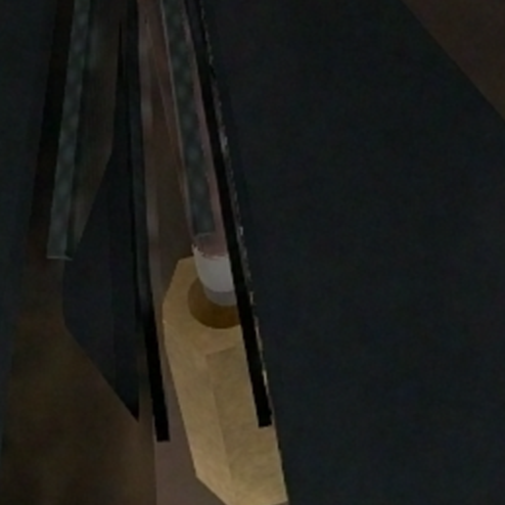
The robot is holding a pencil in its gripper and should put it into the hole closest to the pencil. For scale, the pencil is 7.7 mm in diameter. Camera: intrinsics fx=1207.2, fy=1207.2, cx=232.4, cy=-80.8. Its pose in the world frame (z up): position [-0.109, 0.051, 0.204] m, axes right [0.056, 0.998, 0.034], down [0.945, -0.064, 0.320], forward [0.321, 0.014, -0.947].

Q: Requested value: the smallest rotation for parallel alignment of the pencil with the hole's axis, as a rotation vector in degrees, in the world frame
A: [1, -9, 1]
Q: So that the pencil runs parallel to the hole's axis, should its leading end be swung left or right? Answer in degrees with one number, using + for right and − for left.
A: 0
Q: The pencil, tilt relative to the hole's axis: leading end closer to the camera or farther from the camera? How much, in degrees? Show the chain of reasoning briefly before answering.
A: If it were straight, the pencil would be seen about 36° from end-on
It's seen about 28° from end-on
Its back end leans 36 - 28 = 8° closer to the camera, so its leading end points farther from the camera
So: 8° farther
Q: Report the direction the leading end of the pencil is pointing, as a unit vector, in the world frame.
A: [0.89, 0.04, -0.45]
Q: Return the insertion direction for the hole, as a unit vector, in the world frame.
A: [0.95, 0.07, -0.31]
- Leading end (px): (227, 286)
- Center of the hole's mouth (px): (223, 296)
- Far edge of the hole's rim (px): (218, 265)
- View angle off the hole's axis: 36°
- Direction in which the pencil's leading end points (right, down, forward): [0.08, 0.69, 0.72]
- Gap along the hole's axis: 2.5 mm
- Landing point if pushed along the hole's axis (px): (228, 297)
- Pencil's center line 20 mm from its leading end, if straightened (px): (210, 197)
